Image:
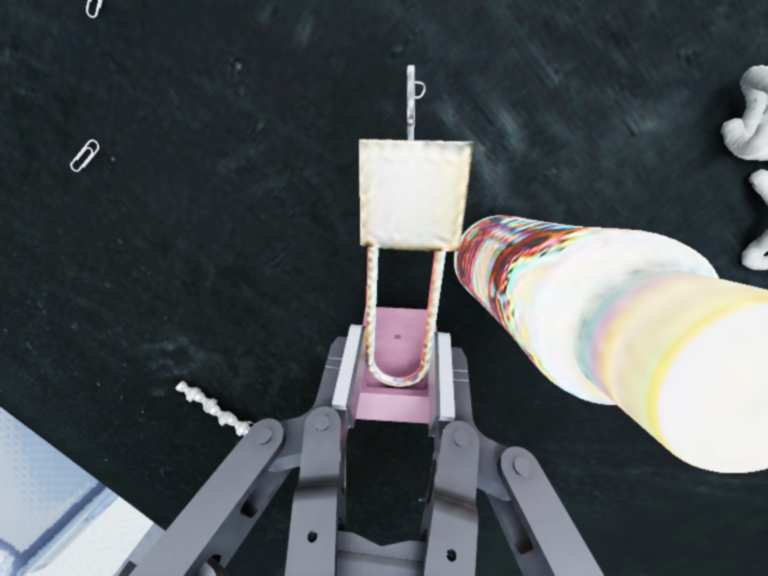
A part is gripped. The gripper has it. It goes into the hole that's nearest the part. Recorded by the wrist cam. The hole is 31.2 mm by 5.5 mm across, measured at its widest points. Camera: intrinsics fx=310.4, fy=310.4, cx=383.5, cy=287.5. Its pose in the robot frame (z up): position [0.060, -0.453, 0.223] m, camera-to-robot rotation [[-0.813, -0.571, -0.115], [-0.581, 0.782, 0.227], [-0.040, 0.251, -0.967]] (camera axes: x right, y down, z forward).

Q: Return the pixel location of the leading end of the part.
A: [396, 385]
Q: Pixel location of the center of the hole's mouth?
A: [396, 384]
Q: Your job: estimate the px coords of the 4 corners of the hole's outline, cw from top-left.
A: [365, 378], [427, 382], [427, 390], [364, 386]
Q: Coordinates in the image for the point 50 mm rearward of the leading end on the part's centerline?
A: [400, 291]
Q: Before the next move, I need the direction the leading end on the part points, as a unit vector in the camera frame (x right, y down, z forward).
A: [-0.02, 0.90, 0.43]
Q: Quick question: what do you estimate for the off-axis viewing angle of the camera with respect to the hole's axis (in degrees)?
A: 42 degrees
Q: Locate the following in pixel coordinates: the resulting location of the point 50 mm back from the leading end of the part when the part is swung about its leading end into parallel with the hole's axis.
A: [401, 297]
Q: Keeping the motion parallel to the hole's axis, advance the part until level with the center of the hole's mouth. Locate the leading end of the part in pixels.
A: [395, 392]
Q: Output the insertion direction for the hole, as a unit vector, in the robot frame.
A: [-0.53, 0.80, -0.28]
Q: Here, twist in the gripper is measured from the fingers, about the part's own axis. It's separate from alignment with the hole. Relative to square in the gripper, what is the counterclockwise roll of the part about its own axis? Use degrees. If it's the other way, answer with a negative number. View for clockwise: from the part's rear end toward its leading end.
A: -2
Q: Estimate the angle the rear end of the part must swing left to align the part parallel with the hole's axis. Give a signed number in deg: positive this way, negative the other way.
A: -1
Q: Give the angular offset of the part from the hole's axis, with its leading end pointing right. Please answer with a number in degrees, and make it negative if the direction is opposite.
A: 1
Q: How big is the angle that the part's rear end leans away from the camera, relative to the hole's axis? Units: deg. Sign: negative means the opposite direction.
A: 5
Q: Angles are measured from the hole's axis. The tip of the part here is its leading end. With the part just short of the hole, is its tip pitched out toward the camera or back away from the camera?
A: Out toward the camera
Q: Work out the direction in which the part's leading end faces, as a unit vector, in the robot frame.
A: [-0.55, 0.81, -0.19]
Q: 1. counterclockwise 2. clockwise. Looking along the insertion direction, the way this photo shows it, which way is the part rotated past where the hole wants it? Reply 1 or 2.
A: 2
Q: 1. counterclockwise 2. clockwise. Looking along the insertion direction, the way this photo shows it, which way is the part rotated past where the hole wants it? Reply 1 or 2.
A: 2
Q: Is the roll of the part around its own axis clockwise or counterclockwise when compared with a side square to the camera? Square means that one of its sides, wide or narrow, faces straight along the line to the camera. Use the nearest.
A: Clockwise
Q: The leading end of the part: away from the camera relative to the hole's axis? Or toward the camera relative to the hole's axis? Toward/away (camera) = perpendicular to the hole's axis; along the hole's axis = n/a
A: Toward
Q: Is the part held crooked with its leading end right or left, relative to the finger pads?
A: Right
